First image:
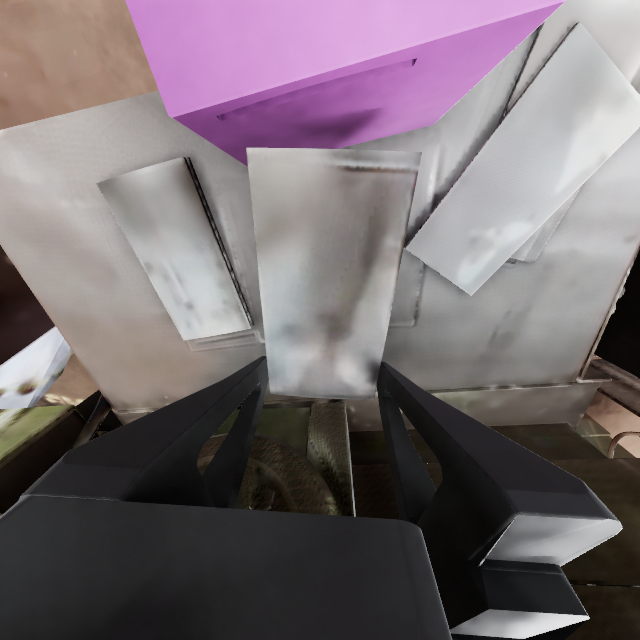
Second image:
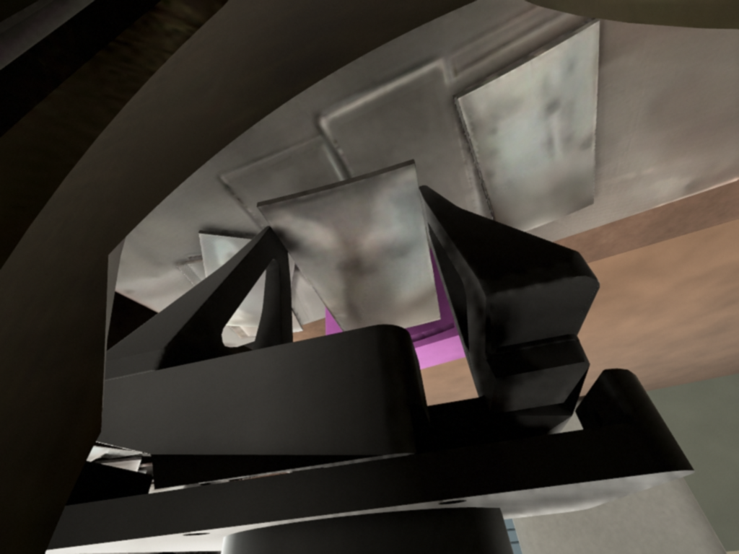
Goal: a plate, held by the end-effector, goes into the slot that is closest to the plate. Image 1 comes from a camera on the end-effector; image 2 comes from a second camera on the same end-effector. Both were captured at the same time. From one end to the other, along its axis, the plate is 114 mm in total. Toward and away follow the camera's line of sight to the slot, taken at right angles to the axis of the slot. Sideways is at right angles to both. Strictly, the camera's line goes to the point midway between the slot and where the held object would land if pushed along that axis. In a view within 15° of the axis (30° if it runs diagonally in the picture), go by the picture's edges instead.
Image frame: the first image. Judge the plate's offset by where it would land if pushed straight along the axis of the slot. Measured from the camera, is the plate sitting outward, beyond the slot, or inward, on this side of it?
Outward
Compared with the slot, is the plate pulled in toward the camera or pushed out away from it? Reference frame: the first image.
Pushed out
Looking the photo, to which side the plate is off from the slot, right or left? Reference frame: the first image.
Right
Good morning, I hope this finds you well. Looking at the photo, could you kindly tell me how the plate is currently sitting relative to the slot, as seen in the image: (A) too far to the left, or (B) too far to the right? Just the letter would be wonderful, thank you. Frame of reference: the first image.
B
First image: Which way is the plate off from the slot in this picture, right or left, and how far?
Right, 4 mm
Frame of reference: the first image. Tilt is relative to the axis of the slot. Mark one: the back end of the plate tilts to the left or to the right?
left
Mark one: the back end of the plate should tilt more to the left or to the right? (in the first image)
right
